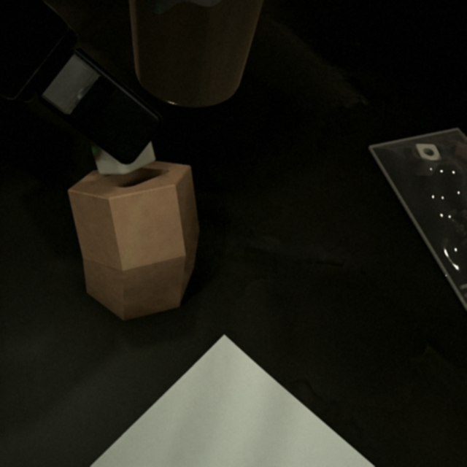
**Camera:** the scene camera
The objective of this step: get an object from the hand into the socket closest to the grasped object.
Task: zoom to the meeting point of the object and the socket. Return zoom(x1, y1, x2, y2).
zoom(40, 100, 200, 260)
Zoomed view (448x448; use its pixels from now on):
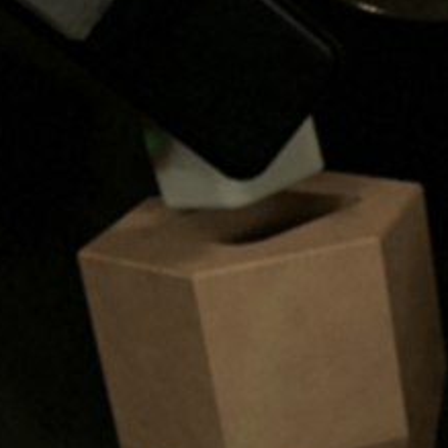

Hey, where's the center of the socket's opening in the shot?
[255, 216]

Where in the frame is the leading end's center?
[246, 190]

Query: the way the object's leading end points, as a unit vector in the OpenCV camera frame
[0.19, 0.91, 0.38]

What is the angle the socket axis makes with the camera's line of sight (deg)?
74.6

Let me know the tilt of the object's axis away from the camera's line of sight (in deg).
76.5

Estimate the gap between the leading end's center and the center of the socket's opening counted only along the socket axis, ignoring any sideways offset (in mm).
3

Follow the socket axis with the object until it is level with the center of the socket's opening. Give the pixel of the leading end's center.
[250, 212]

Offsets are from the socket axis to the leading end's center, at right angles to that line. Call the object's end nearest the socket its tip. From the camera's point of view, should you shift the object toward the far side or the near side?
The near side

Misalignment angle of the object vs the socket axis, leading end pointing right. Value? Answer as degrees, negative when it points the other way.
4.8

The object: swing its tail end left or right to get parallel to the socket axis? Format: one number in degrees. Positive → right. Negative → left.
4.8
